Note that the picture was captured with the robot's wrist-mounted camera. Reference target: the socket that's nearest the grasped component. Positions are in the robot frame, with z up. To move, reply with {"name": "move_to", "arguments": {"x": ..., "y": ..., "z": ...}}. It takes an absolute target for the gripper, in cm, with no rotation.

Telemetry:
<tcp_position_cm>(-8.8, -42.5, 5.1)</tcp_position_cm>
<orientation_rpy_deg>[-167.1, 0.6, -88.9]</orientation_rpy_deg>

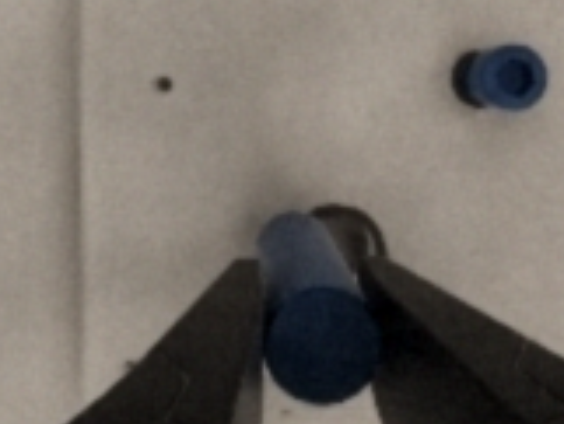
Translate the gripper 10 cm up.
{"name": "move_to", "arguments": {"x": -8.8, "y": -42.5, "z": 15.1}}

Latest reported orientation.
[-167.1, 0.6, -88.9]
